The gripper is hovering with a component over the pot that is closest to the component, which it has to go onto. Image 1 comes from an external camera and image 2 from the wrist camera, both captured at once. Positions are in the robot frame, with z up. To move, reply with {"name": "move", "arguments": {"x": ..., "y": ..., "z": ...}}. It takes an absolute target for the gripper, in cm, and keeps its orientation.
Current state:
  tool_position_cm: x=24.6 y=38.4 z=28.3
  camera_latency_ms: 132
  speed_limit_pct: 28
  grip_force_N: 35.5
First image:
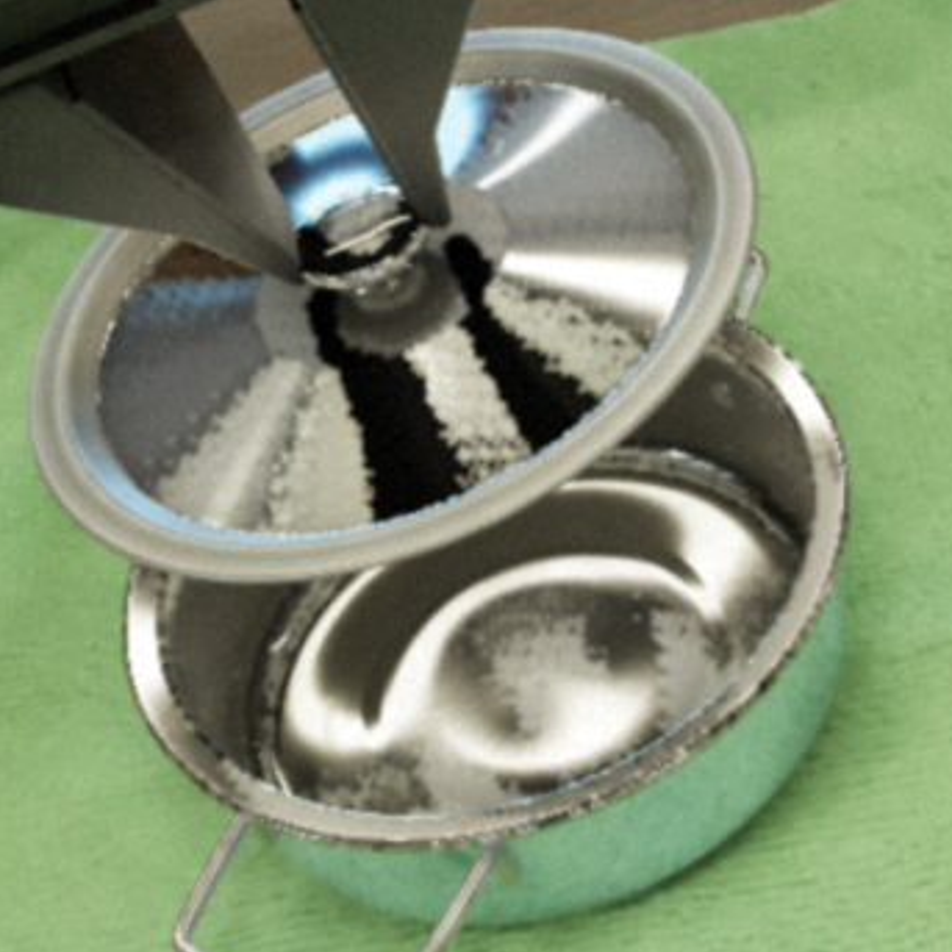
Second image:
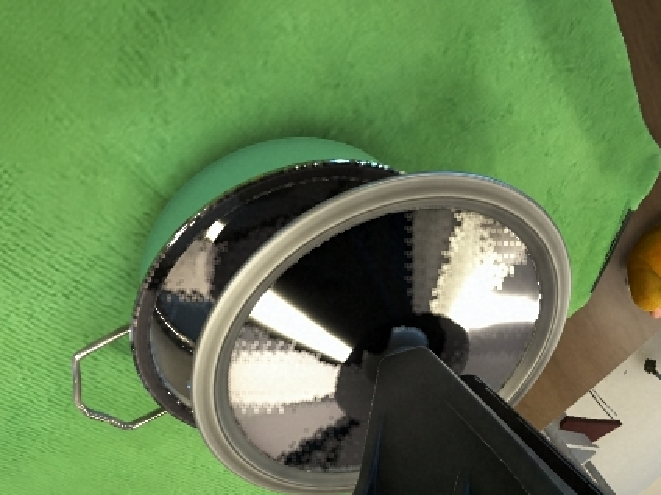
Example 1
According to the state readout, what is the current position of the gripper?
x=24.6 y=38.4 z=28.3

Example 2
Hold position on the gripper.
{"name": "move", "arguments": {"x": 24.6, "y": 38.4, "z": 28.3}}
